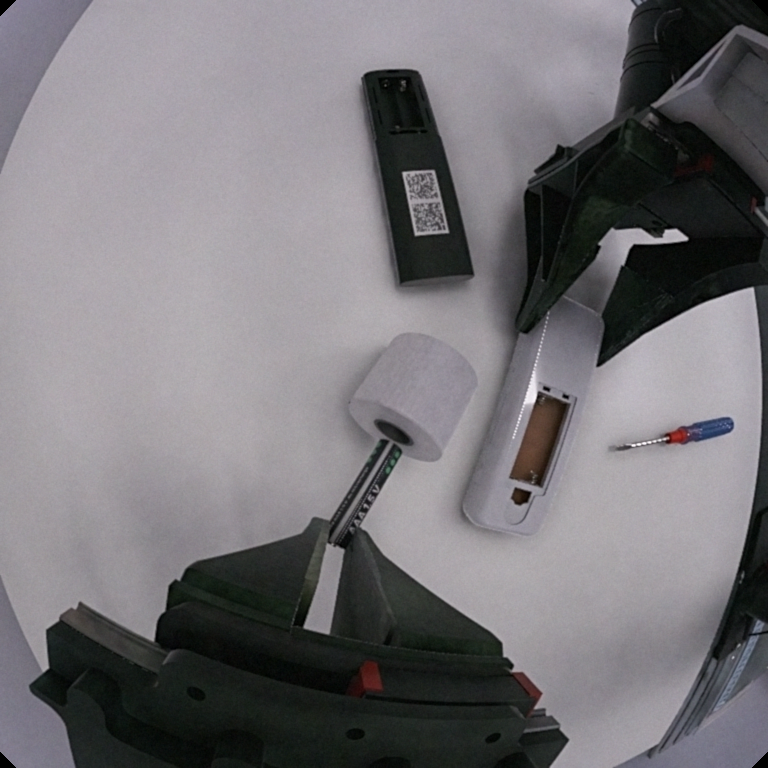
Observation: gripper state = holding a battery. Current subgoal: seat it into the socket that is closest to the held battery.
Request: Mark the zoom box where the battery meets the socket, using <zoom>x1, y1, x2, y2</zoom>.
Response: <zoom>310, 390, 460, 540</zoom>
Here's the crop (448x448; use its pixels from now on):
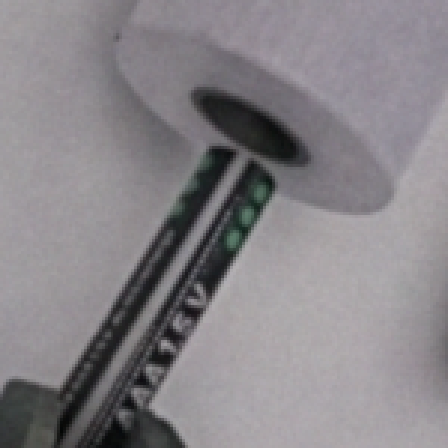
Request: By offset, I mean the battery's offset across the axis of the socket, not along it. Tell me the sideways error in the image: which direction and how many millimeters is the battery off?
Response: Right, 1.9 mm
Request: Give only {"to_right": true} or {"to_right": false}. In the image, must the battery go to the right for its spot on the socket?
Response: {"to_right": false}
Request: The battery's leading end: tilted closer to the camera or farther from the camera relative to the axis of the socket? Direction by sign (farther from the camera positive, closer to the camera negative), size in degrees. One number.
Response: 3
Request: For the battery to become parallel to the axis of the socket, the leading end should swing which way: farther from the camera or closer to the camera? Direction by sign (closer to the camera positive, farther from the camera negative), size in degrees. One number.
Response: 3
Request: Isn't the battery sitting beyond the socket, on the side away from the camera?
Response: Yes
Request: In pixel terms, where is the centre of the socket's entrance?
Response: [249, 128]
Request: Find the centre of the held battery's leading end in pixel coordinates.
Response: [243, 165]
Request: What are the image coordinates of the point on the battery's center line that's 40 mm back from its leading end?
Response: [81, 434]
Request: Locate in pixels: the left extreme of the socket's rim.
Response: [200, 98]
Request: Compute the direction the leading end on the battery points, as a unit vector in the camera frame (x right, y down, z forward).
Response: [0.48, -0.74, 0.46]
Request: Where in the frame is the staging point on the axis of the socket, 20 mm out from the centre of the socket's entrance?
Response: [166, 261]
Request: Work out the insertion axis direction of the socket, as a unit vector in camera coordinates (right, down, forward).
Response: [0.50, -0.76, 0.41]
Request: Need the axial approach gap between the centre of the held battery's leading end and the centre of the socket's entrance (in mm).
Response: 3.0 mm
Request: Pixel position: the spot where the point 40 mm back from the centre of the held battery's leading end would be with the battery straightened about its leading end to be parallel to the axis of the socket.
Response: [76, 432]
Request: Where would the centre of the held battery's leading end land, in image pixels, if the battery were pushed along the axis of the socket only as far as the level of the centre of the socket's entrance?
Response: [254, 147]
